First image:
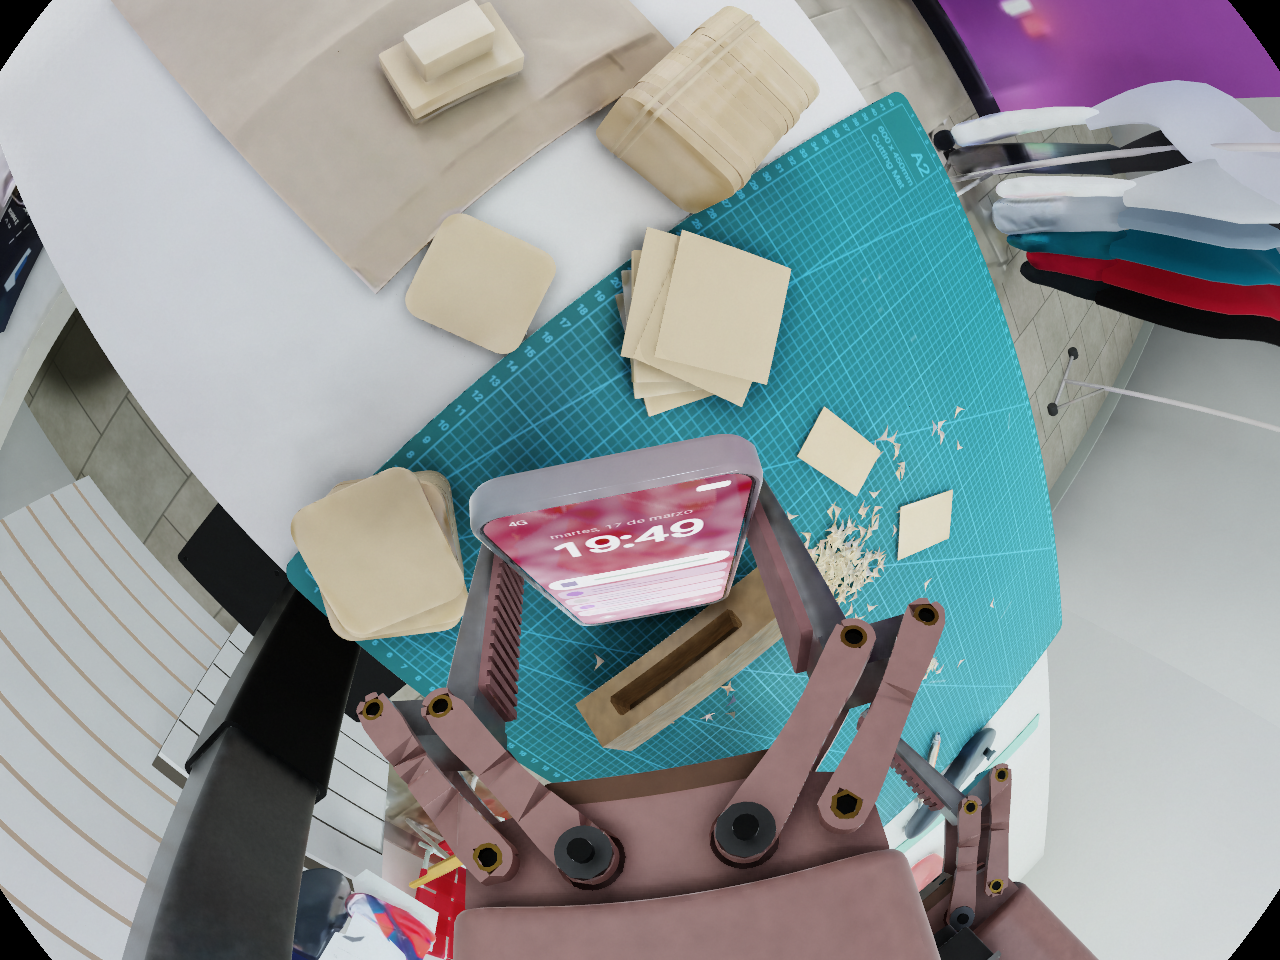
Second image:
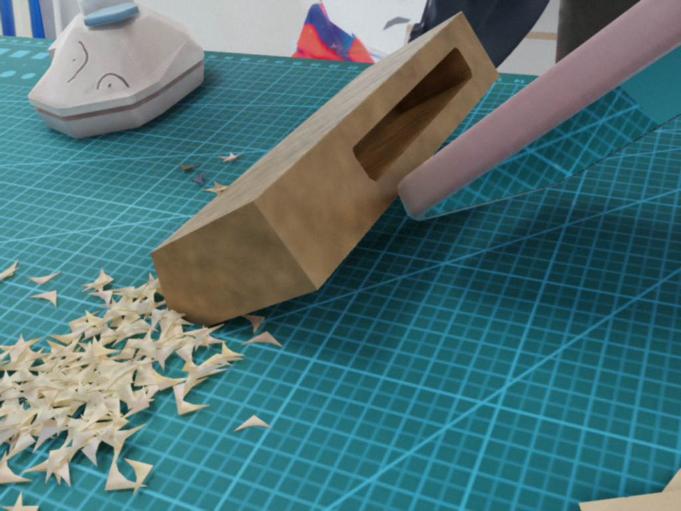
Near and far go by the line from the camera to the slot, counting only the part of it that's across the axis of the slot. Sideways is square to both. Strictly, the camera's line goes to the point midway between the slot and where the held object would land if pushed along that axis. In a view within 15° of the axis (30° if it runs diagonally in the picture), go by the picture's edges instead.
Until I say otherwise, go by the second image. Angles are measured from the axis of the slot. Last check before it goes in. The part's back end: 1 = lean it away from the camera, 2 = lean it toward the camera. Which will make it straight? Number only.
1
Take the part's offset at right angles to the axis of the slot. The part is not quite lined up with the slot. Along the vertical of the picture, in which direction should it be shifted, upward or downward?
Upward
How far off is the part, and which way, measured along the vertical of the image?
29.9 mm toward the bottom
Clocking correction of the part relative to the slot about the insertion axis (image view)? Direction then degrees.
CCW 26 deg
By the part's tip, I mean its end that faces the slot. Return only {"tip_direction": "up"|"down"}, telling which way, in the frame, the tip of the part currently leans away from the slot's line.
{"tip_direction": "down"}
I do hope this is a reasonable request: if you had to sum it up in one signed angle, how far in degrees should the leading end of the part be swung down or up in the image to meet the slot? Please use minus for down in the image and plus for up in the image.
+10°
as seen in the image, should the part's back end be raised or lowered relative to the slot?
it should be lowered.
